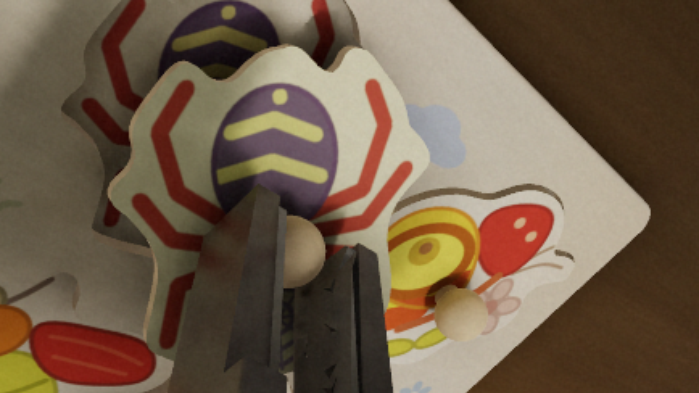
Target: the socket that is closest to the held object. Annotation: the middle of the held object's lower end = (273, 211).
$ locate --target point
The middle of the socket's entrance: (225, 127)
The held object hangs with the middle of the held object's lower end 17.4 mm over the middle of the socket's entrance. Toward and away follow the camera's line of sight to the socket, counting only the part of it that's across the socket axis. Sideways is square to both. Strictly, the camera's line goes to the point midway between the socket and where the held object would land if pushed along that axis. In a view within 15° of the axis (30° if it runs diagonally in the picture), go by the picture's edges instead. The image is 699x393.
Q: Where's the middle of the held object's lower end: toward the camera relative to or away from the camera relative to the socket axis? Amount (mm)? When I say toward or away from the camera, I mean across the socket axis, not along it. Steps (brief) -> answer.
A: Leading end at (273, 211), socket at (225, 127)
Gap along the axis ≈ 17.4 mm
Pushed straight in, it lands at (244, 160)
Its miss has a component of 38.6 px away from the camera
Scale that way ≈ 4.21 px/mm
Offset = 38.6 / 4.21 = 9.2 mm
So: Away, 9.2 mm
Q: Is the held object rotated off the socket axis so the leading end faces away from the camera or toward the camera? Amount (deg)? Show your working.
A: Leading end at (273, 211)
10 mm back along its center line: (291, 227)
If it were straight, that would be at (292, 244)
The difference has a component of 13.2 px toward the camera
At about 4.21 px/mm, that's 13.2 / 4.21 = 3.1 mm
Its tail end leans asin(3.1 / 10) = 18° that way, so its leading end points away from the camera
So: Away, 18 deg
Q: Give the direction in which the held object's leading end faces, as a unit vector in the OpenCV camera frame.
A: [-0.33, -0.29, 0.90]
